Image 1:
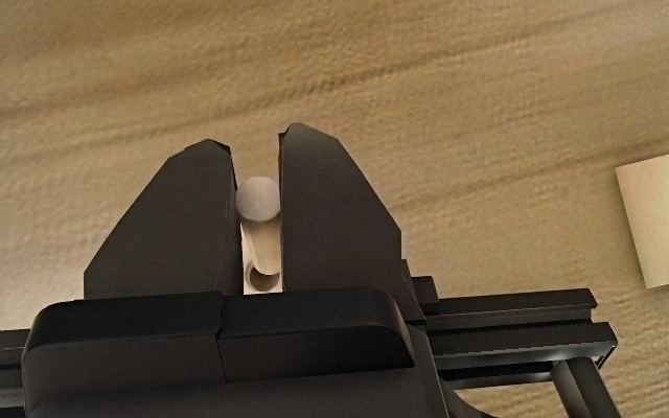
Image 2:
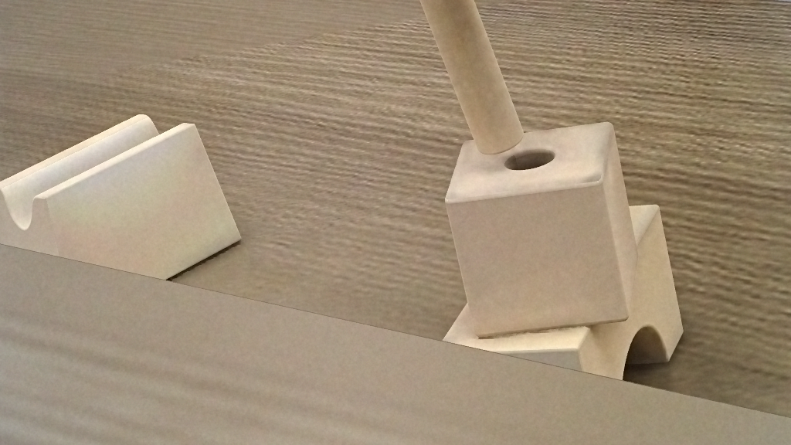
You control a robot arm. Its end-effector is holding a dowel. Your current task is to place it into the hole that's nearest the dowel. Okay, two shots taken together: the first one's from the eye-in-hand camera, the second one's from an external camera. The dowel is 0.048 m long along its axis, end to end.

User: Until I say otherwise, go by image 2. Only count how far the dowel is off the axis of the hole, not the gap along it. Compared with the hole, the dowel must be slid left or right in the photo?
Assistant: Right
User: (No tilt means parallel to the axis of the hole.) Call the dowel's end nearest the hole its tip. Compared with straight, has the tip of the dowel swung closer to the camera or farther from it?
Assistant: farther
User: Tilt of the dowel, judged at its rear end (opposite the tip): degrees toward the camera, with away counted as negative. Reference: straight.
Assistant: 6°
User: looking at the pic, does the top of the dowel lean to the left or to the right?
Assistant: left
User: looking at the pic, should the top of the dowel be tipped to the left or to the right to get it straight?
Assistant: right
